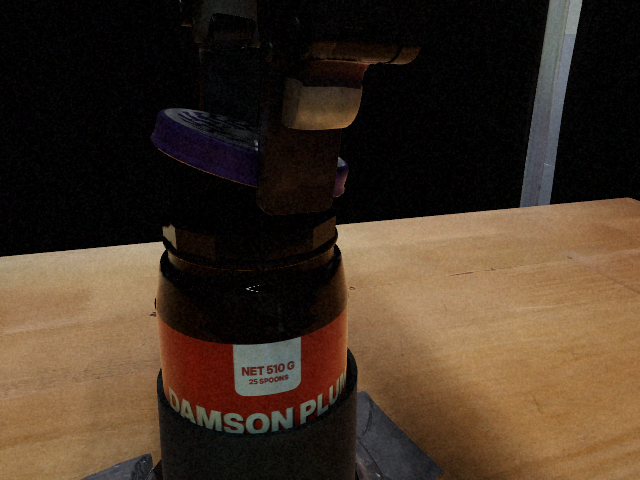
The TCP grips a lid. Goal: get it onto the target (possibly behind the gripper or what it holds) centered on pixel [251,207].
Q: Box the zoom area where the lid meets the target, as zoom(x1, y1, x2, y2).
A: zoom(90, 0, 460, 370)
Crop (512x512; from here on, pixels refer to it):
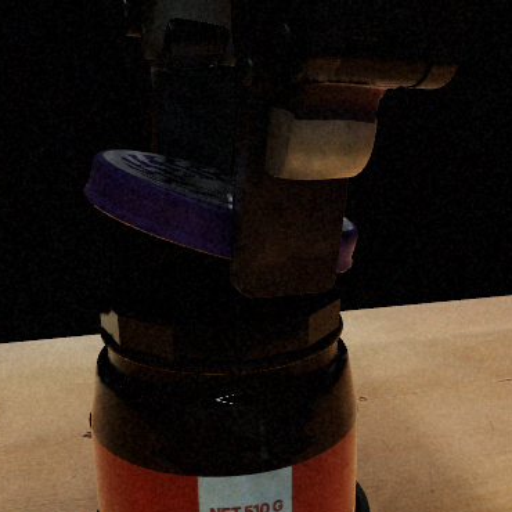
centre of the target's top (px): (222, 286)
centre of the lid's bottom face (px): (222, 226)
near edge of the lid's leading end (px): (225, 258)
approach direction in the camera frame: [-0.02, 0.93, 0.37]
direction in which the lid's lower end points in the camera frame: [-0.29, 0.91, 0.28]
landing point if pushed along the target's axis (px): (224, 283)
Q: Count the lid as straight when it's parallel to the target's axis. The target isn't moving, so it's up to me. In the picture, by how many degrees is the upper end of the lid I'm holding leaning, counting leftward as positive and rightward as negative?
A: -16°
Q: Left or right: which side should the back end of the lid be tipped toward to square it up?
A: Left
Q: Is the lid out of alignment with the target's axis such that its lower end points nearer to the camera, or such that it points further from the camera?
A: nearer
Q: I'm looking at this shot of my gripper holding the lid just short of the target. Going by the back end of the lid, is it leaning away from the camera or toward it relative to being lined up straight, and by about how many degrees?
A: Away from the camera, 2°
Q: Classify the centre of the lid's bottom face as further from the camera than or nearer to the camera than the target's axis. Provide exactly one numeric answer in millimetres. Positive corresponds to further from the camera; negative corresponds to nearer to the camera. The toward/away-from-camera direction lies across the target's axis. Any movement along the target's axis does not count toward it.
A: 2.5
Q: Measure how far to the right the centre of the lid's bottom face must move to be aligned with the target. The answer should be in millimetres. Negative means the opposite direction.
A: -0.4
